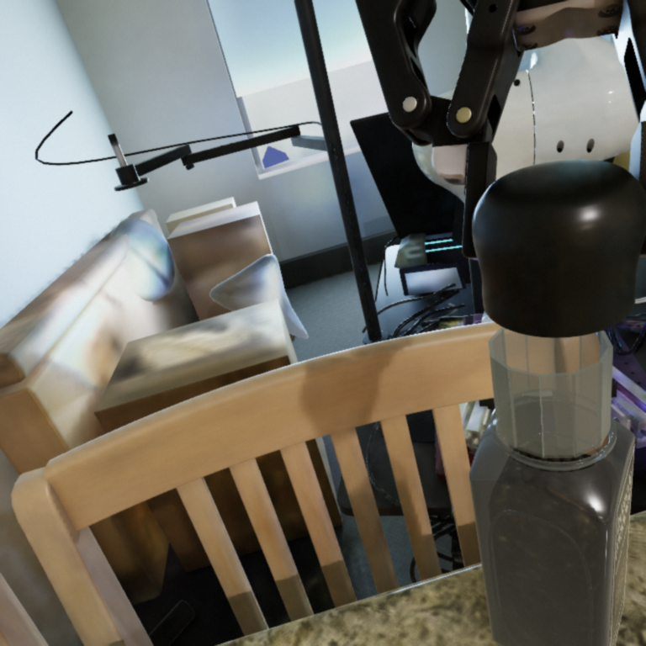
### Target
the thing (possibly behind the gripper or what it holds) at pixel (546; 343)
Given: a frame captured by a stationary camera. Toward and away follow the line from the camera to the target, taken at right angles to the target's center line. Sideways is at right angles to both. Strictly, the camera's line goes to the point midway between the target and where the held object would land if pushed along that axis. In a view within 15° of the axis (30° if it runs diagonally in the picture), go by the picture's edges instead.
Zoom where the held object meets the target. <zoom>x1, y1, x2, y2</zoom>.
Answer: <zoom>286, 70, 646, 430</zoom>
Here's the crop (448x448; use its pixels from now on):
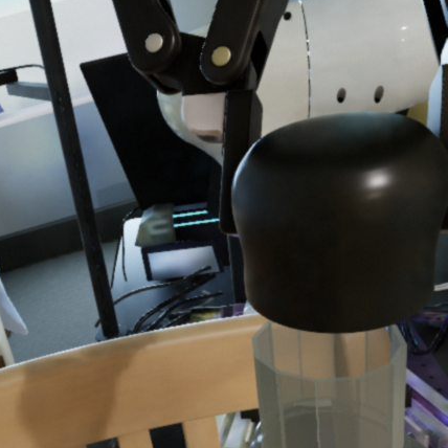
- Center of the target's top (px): [324, 340]
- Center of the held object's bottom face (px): [334, 283]
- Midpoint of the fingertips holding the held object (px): [332, 239]
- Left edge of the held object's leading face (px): [245, 287]
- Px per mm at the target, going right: 3.8
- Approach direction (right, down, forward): [0.24, 0.86, 0.44]
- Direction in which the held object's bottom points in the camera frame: [0.25, 0.82, 0.51]
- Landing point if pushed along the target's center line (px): [335, 339]
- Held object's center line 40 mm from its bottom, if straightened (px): [330, 138]
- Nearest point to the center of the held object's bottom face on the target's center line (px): [322, 285]
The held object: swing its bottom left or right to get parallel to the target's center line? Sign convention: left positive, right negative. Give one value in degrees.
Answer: -1
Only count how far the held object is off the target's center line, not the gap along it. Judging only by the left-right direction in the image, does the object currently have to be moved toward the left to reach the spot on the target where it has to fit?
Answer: Yes
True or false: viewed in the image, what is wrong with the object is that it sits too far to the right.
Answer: True
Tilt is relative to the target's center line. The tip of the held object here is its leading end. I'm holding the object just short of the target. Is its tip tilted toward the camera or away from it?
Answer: Away from the camera.
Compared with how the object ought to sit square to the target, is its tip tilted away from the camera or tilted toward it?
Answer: Away from the camera
